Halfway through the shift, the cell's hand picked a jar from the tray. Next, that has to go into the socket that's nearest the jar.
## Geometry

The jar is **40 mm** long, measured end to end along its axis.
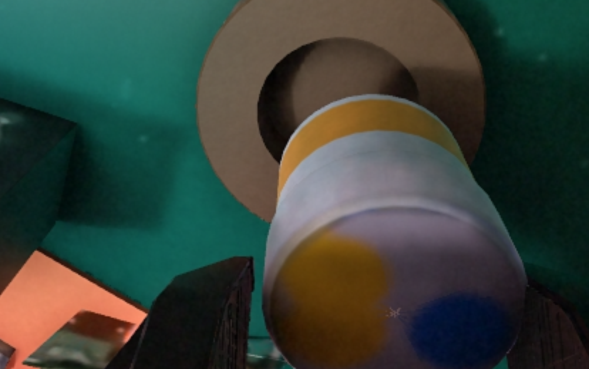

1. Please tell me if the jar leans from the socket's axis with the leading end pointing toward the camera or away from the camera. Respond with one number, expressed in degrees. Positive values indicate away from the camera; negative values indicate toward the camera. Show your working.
If it were straight, the jar would be seen about 25° from end-on
It's seen about 27° from end-on
Its rear end leans 27 - 25 = 2° away from the camera, so its leading end points toward the camera
Answer: -2

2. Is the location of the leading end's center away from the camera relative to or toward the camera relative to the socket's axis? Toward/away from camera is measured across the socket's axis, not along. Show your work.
Leading end at (369, 174), socket at (338, 115)
Gap along the axis ≈ 21.8 mm
Pushed straight in, it lands at (365, 129)
Its miss has a component of 15.1 px away from the camera
Scale that way ≈ 4.67 px/mm
Offset = 15.1 / 4.67 = 3.2 mm
Answer: Away

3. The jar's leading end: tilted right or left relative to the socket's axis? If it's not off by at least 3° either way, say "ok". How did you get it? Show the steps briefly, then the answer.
Leading end at (369, 174)
30 mm back along its center line: (381, 271)
If it were straight, that would be at (378, 265)
The difference has a component of 3.5 px right
At about 7.39 px/mm, that's 3.5 / 7.39 = 0.5 mm
Its rear end leans asin(0.5 / 30) = 1° that way, so its leading end points left
Answer: ok

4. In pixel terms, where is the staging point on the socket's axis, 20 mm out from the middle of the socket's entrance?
(338, 154)

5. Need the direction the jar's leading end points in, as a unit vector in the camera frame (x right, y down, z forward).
[0.06, -0.43, 0.90]
